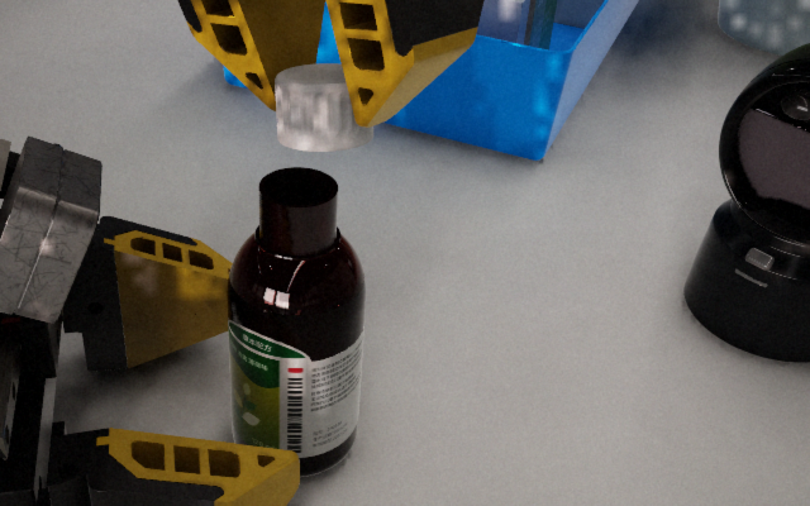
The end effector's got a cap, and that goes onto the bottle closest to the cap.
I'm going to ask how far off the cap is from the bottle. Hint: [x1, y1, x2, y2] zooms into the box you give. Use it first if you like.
[200, 40, 450, 290]
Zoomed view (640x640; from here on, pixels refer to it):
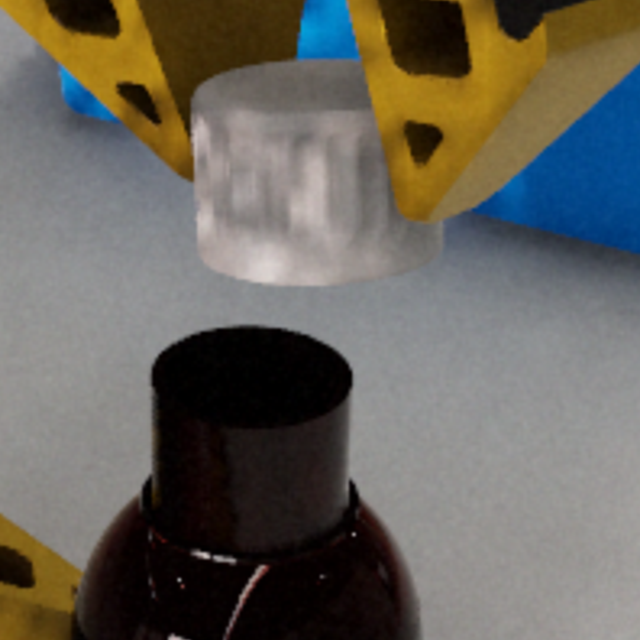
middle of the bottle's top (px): [252, 375]
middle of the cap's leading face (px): [321, 247]
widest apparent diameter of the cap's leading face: 245 px
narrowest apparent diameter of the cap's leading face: 73 px
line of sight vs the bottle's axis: 59.4 deg
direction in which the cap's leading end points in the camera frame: [0.01, 0.91, 0.41]
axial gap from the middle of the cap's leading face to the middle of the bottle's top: 20.0 mm
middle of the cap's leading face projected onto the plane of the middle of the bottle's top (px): [317, 390]
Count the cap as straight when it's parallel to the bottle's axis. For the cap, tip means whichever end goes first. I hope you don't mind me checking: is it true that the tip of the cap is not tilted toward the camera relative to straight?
No
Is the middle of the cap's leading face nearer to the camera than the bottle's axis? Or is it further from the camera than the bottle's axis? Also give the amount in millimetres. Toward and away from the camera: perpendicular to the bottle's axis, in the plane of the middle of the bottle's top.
nearer, 3.0 mm
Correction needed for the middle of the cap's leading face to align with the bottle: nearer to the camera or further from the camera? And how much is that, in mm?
further, 3.0 mm
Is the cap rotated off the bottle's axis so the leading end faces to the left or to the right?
right
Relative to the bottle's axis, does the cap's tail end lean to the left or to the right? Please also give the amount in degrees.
left, 4.0 deg
